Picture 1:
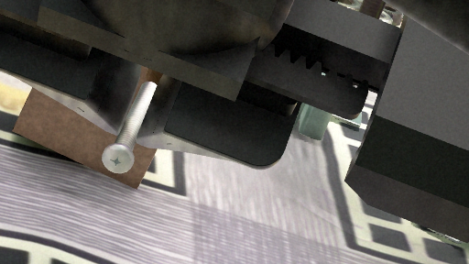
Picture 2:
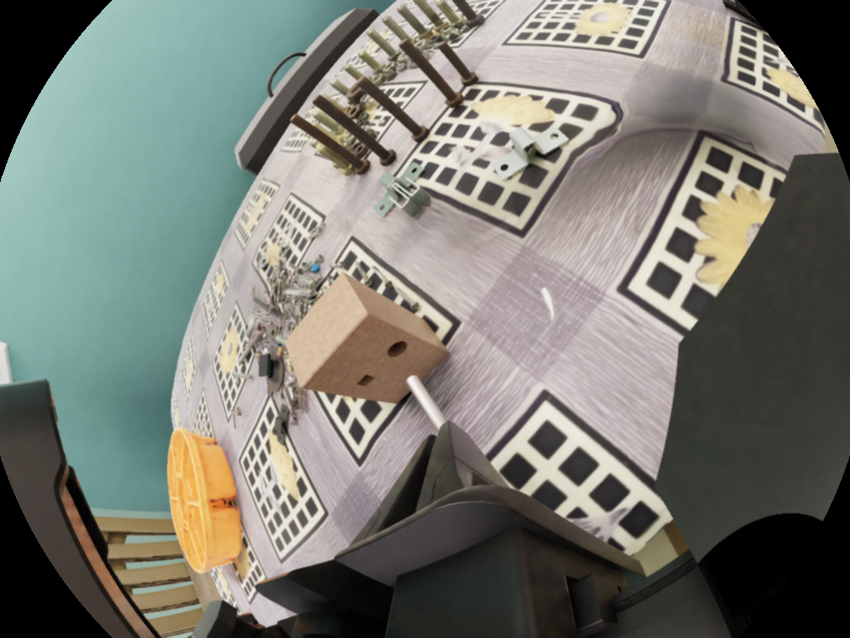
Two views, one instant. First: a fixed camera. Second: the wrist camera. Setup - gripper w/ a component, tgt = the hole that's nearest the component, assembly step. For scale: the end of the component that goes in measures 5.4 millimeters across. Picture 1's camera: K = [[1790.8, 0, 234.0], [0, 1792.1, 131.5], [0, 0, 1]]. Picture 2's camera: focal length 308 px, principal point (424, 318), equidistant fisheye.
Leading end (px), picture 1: (150, 88)
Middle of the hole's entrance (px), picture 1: (161, 75)
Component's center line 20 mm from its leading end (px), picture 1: (137, 117)
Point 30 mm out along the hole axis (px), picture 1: (149, 112)
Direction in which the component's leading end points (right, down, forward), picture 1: [0.14, -0.43, 0.89]
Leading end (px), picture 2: (410, 378)
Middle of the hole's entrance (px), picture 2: (397, 349)
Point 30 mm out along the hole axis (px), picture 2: (433, 403)
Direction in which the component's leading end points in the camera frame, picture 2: [-0.53, -0.70, 0.49]
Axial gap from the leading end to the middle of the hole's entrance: 15.1 mm
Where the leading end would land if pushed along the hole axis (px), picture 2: (393, 352)
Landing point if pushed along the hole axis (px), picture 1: (156, 71)

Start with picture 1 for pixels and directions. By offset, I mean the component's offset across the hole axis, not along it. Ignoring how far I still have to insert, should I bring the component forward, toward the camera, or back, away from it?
I should bring it back.

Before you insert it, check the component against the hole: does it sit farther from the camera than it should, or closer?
Closer

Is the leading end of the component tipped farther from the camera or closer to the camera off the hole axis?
Closer

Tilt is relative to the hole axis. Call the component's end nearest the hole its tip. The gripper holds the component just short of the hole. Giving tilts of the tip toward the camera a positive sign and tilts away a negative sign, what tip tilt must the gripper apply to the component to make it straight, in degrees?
-4.3°

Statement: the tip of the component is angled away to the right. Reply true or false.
true
